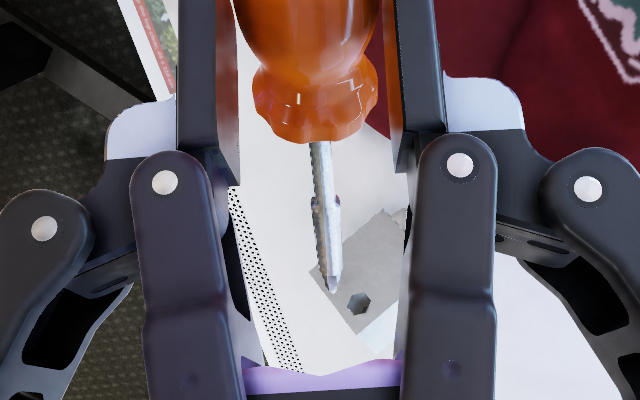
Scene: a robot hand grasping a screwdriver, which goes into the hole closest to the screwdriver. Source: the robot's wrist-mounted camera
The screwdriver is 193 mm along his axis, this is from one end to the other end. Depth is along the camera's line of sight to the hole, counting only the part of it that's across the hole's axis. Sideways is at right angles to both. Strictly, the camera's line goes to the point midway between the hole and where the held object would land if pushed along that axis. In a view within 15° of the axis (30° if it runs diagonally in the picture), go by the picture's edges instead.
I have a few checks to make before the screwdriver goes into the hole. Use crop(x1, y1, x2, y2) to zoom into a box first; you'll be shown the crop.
crop(280, 210, 400, 330)
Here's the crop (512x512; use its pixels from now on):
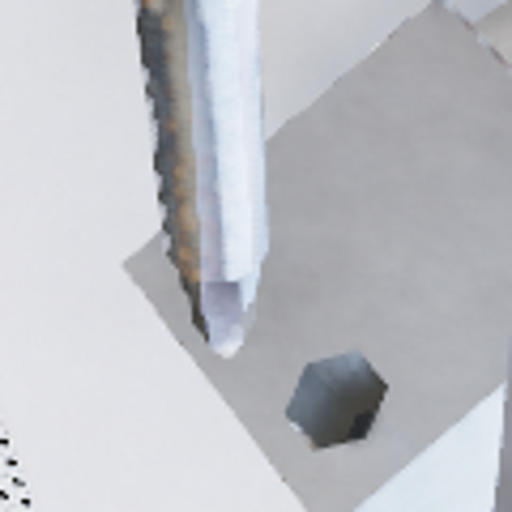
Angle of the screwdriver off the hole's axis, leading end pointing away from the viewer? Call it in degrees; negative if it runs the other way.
12.0
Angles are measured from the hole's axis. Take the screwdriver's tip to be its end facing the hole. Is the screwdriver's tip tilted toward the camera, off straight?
No.
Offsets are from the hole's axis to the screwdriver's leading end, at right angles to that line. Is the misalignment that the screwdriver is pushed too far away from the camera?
Yes
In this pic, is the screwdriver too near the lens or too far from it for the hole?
Too far
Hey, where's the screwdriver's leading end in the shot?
[226, 349]
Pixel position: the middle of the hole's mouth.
[336, 400]
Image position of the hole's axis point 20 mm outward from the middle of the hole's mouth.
[255, 318]
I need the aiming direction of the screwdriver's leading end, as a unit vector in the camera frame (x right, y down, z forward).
[0.06, 0.55, 0.83]
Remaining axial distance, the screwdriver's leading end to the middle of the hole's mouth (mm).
16.9 mm
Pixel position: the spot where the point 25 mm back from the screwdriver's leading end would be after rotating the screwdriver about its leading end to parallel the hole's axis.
[109, 235]
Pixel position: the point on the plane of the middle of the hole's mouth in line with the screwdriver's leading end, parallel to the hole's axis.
[296, 417]
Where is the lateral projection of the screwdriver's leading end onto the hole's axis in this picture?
[268, 331]
